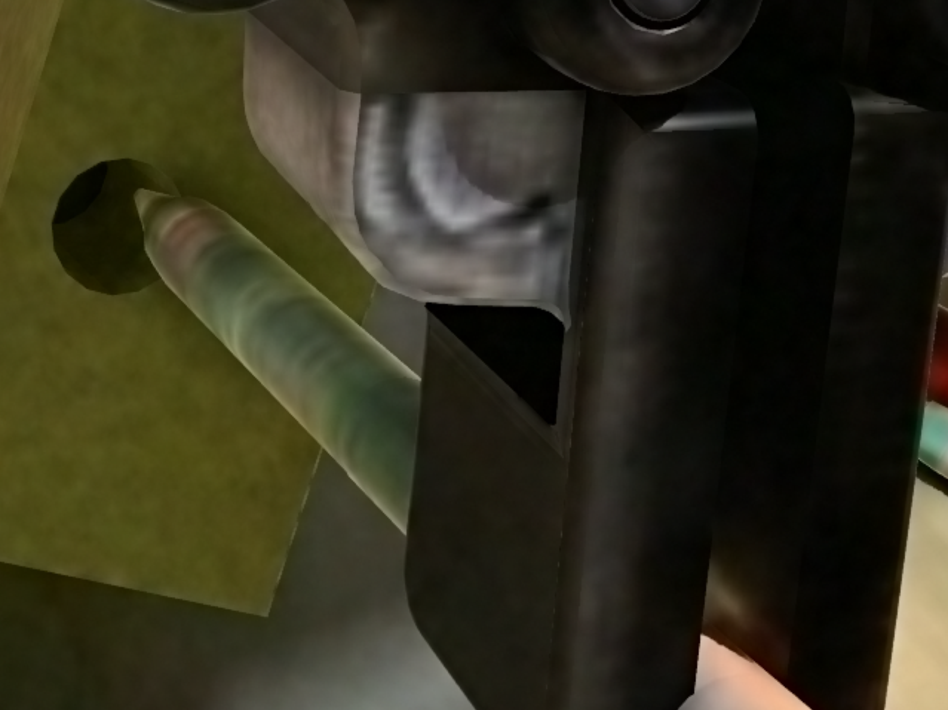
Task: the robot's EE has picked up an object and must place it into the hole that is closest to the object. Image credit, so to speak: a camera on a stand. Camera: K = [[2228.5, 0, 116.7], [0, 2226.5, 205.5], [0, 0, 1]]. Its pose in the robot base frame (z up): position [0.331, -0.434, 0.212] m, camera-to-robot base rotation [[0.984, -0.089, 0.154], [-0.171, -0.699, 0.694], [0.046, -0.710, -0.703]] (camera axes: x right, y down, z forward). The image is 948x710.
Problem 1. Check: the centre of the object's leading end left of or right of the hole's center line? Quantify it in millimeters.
right, 2.1 mm
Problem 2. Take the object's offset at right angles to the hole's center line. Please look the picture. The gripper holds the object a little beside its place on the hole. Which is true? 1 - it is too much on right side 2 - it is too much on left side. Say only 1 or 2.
1
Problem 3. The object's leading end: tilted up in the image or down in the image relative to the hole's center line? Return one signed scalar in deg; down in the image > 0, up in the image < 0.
-3
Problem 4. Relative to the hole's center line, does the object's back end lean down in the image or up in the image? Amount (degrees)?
down, 3°
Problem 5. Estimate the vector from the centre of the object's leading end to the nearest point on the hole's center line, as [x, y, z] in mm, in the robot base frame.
[-2.2, -1.7, -2.4]
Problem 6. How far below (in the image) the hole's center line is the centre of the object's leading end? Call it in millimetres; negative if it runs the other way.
-3.0
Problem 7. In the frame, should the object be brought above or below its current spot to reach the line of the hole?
Below
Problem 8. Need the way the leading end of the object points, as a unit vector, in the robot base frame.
[-0.09, 0.87, -0.48]
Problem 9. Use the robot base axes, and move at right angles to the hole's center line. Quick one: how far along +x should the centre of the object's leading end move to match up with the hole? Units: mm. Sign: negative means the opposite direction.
-2.2
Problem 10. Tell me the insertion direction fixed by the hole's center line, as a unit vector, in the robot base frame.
[-0.09, 0.85, -0.52]
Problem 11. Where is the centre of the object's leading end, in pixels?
(140,195)
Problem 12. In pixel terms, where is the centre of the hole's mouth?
(120,227)
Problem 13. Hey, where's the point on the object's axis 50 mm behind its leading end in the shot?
(317,363)
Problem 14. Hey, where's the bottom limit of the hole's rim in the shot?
(119,295)
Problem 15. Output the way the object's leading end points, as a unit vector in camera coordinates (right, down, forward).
[-0.26, -0.26, 0.93]
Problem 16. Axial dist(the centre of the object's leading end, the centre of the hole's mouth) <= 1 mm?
yes
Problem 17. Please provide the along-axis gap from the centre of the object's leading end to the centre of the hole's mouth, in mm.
0.1 mm
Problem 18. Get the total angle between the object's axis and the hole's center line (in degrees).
3°
